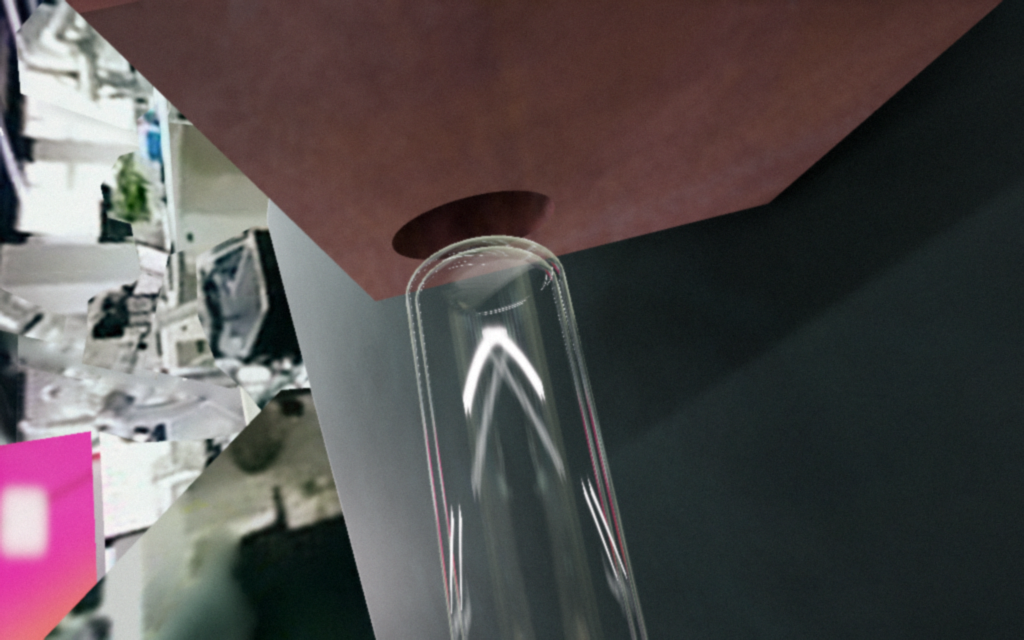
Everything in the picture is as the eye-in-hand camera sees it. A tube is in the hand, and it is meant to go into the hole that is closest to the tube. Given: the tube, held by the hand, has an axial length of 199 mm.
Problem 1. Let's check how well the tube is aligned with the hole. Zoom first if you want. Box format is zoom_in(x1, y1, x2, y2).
zoom_in(180, 50, 770, 640)
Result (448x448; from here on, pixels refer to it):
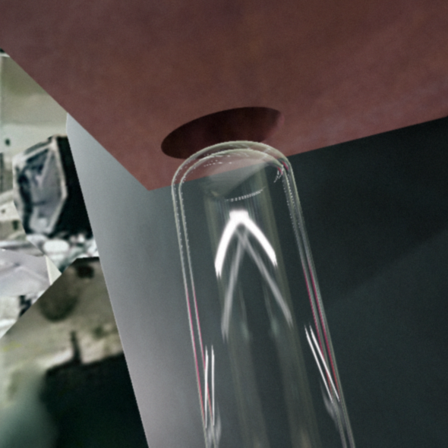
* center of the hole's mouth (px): (223, 135)
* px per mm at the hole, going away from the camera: 2.3
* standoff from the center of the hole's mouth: 2 mm
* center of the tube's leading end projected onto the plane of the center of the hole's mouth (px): (224, 141)
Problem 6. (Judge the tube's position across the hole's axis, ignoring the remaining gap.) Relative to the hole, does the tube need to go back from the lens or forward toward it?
Forward toward the lens, 2 mm.
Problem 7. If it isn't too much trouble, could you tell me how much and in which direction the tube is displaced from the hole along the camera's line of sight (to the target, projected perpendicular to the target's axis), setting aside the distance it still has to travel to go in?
2 mm away from the camera
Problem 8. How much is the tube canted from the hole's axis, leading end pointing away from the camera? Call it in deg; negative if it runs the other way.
4
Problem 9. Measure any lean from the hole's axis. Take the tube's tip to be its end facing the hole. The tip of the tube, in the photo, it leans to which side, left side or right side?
right
